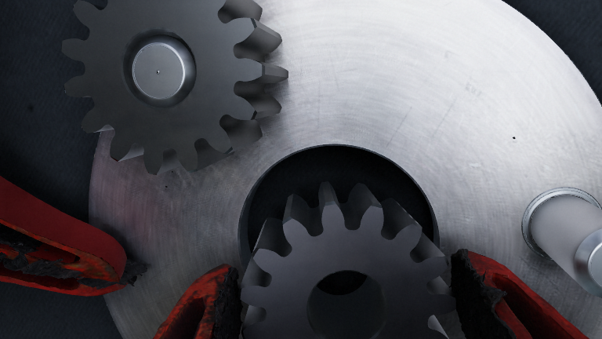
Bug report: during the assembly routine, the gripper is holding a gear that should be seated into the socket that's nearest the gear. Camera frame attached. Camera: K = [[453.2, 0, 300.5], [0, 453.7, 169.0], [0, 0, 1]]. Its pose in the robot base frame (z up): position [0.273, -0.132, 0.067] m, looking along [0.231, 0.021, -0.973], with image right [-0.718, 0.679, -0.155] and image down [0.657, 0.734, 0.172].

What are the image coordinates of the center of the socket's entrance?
x=334, y=244

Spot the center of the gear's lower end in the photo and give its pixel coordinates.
x=338, y=265

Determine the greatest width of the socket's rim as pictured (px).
200

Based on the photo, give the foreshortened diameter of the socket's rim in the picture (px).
187

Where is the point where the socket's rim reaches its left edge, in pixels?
x=239, y=221

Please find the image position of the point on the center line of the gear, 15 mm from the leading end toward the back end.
x=343, y=288

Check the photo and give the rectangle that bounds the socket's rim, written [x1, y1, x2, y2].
[240, 146, 437, 336]

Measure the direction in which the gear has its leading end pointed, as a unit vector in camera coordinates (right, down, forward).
[0.01, -0.13, 0.99]

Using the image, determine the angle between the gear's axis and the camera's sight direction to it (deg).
19.5

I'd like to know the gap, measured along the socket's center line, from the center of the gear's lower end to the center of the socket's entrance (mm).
4

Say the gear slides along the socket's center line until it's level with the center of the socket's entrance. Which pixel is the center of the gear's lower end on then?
x=339, y=259

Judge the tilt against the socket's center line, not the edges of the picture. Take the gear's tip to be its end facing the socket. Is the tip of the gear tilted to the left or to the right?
The tip is tilted to the left.

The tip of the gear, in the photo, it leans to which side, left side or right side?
left

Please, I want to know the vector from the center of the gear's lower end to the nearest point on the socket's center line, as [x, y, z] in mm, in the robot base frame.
[-1.8, -3.8, 0.0]

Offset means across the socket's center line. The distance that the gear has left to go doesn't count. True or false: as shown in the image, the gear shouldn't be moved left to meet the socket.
False

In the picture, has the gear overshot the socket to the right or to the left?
It has overshot to the right.

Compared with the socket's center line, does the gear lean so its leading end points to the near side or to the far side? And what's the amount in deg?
4.3° to the far side

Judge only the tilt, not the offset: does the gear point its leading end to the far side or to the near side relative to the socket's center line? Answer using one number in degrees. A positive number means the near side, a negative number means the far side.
-4.3

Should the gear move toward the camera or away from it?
toward

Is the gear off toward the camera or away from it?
away

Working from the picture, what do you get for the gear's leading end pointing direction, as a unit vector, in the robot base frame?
[0.14, -0.06, -0.99]

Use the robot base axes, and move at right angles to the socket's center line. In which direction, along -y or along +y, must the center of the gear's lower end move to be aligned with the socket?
-y

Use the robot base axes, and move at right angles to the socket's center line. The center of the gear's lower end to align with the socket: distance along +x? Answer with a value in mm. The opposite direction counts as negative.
-2

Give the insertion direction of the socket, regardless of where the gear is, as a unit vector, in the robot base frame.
[0.00, 0.00, -1.00]
